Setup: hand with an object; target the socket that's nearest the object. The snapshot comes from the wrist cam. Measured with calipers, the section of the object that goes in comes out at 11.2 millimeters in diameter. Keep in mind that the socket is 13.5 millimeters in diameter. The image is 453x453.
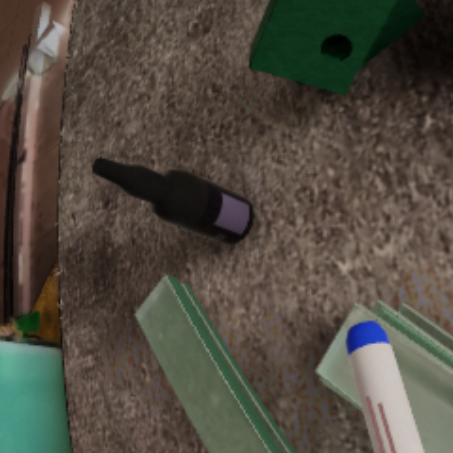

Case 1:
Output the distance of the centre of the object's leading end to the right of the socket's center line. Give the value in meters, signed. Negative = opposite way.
-0.003

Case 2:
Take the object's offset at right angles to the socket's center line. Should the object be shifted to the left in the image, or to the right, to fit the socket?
It should be shifted to the right.

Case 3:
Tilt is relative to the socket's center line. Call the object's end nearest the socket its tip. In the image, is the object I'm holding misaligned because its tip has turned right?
No

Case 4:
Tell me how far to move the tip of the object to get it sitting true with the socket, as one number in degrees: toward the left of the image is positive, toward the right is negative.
-8°

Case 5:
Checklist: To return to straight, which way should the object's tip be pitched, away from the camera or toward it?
The tip should be pitched 8° away from the camera.

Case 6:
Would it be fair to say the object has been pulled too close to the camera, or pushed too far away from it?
pulled

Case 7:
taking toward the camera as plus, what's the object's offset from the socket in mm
+2 mm

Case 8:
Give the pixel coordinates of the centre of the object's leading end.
(361, 323)

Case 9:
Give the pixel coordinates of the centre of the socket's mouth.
(336, 48)

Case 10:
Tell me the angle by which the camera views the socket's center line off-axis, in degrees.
30

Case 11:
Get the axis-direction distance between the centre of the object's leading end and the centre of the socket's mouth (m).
0.142

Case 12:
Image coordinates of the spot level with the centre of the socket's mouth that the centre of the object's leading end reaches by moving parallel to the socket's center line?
(329, 44)

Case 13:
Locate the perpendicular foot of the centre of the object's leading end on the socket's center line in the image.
(372, 326)

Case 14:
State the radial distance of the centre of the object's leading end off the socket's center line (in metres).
0.003
